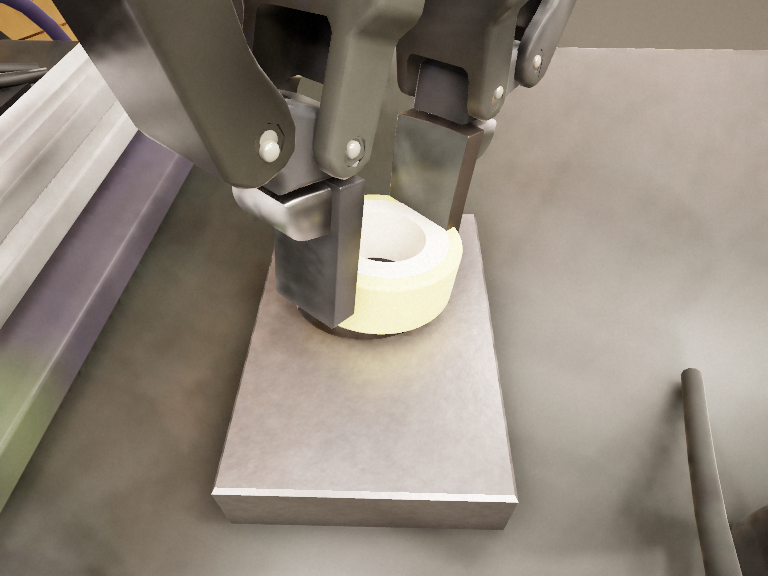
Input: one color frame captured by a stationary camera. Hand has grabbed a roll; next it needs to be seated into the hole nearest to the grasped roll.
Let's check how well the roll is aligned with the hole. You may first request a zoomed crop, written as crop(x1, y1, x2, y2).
crop(230, 150, 500, 420)
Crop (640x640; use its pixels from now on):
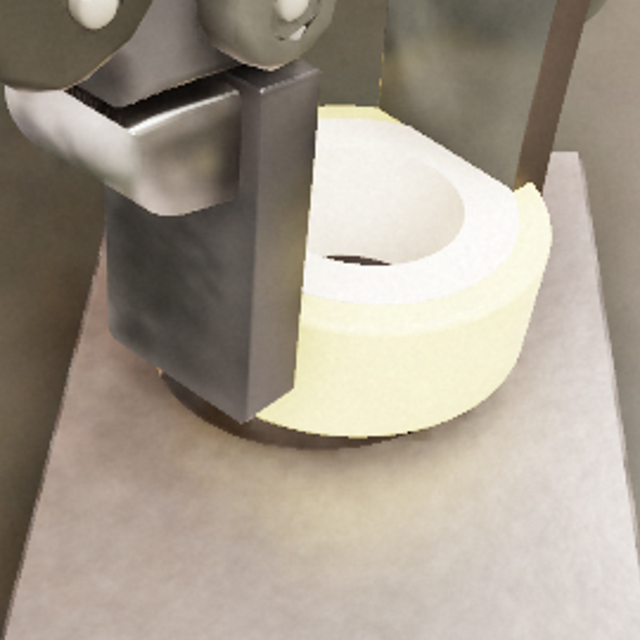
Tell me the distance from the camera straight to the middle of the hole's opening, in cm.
14.8 cm
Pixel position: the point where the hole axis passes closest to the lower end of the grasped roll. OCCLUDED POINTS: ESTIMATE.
[332, 292]
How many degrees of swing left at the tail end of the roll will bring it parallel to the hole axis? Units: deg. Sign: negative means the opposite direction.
8.0
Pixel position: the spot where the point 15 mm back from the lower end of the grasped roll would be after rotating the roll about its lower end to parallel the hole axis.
[345, 219]
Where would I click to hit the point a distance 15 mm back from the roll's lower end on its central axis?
[364, 215]
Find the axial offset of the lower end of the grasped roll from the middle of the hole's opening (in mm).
3 mm
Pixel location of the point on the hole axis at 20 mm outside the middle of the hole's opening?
[329, 188]
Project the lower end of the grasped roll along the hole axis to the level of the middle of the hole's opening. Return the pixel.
[348, 331]
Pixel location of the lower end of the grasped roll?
[347, 312]
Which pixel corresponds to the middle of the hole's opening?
[333, 311]
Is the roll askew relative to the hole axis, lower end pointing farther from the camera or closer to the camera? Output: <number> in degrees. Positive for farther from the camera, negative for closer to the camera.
-3.1
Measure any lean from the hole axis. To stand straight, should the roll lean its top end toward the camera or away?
toward
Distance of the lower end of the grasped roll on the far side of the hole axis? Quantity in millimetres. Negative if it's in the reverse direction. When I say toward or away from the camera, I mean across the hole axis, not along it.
-3
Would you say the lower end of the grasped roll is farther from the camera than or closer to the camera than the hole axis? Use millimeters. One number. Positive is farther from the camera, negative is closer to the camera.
-3
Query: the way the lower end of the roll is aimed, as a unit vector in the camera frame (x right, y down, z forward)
[-0.13, 0.71, 0.69]
